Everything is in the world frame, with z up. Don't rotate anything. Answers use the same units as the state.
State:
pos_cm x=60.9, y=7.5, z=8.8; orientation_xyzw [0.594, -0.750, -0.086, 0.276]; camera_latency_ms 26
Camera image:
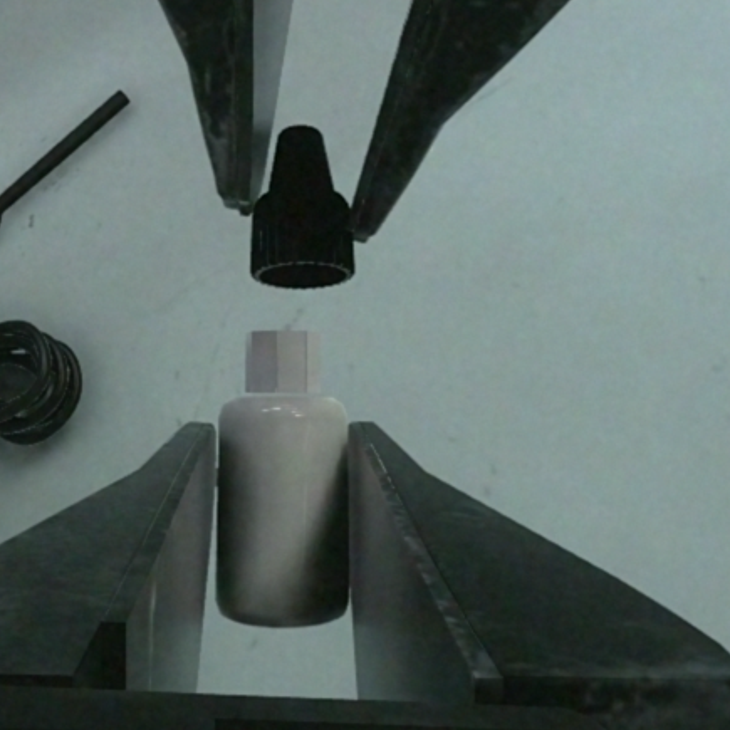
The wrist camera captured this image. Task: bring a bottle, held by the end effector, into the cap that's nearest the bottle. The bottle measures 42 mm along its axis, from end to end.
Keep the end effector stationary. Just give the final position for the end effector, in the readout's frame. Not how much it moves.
x=60.9, y=7.5, z=8.8
